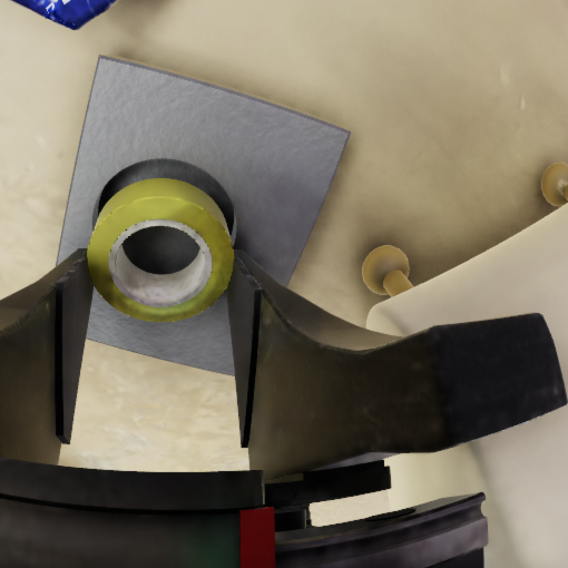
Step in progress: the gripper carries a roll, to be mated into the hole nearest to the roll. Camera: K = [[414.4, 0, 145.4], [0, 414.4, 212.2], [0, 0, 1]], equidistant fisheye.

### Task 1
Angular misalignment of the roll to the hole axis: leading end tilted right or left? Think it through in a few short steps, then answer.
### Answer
Leading end at [161, 241]
10 mm back along its center line: [160, 255]
If it were straight, that would be at [159, 253]
The difference has a component of 1.8 px right
At about 2.93 px/mm, that's 1.8 / 2.93 = 0.6 mm
Its tail end leans asin(0.6 / 10) = 3° that way, so its leading end points left
So: Left
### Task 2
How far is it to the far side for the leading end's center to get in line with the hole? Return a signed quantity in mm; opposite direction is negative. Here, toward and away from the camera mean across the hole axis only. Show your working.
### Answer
Leading end at [161, 241], hole at [163, 229]
Gap along the axis ≈ 2.7 mm
Pushed straight in, it lands at [161, 238]
Its miss has a component of 8.5 px to the far side
Scale that way ≈ 2.48 px/mm
Offset = 8.5 / 2.48 = 3.4 mm
So: -3.4
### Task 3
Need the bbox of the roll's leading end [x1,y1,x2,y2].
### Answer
[94, 177, 227, 295]
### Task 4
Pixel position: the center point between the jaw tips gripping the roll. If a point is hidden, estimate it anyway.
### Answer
[160, 243]
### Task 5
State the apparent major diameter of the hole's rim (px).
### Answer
144 px
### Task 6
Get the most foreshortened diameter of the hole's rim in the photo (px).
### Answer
132 px
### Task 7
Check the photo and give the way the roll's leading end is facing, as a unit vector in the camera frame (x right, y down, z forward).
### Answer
[0.05, -0.42, 0.91]
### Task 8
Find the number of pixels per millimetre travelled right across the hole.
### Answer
2.7
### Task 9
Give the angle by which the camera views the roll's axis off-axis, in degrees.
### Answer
29°
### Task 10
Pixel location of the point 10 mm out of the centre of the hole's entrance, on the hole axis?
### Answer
[161, 241]
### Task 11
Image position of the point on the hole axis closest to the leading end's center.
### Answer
[163, 232]
